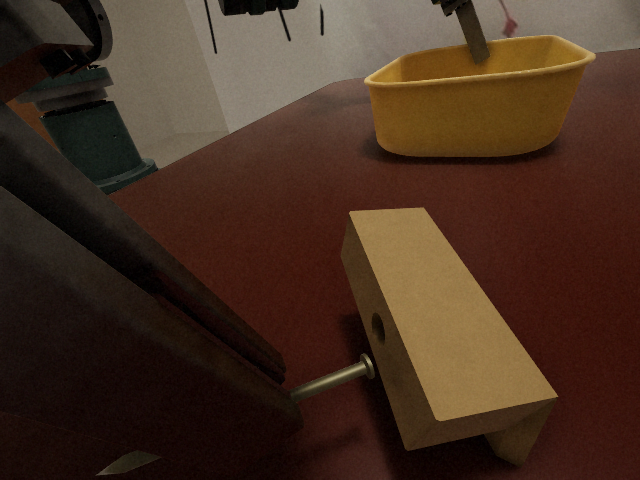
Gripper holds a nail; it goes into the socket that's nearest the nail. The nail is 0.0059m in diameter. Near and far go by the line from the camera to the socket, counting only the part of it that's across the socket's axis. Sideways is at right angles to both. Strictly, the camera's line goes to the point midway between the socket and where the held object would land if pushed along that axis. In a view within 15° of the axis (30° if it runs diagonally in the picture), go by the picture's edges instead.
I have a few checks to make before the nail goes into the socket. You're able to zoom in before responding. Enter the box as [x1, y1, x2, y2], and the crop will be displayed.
[250, 290, 420, 460]
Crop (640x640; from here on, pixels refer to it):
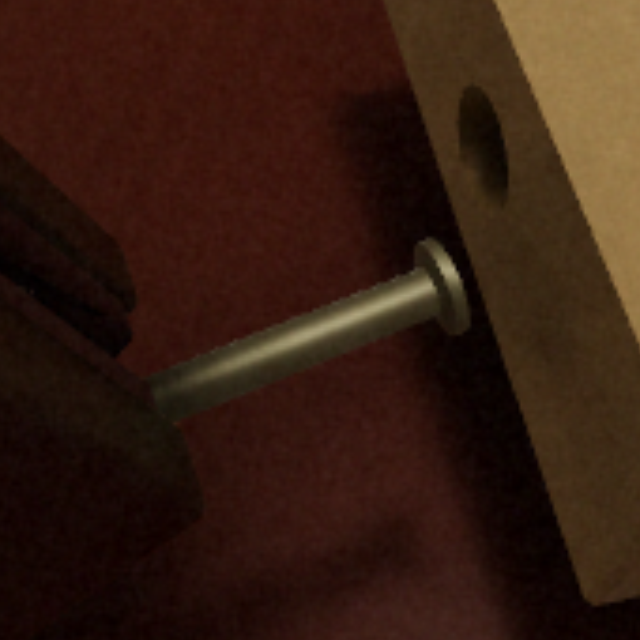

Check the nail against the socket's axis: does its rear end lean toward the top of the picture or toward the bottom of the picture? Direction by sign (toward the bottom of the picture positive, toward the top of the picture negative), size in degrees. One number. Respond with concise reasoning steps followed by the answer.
Leading end at (447, 284)
20 mm back along its center line: (155, 401)
If it were straight, that would be at (142, 332)
The difference has a component of 70.5 px toward the bottom of the picture
At about 17.88 px/mm, that's 70.5 / 17.88 = 3.9 mm
Its rear end leans asin(3.9 / 20) = 11° that way, so its leading end points toward the top of the picture
=> 11

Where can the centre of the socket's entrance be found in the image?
(481, 149)

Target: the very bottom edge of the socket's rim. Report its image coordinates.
(494, 217)

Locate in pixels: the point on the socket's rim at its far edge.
(460, 155)

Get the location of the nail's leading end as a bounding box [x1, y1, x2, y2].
[426, 238, 470, 330]

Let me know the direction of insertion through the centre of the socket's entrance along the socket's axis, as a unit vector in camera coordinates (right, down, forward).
[0.98, -0.07, 0.20]

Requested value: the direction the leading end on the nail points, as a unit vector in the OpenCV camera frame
[0.93, -0.25, 0.26]

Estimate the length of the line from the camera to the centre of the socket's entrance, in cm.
8.7 cm

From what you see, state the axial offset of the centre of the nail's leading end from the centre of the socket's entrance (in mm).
5.0 mm

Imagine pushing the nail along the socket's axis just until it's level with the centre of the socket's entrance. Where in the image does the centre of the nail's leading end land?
(518, 272)
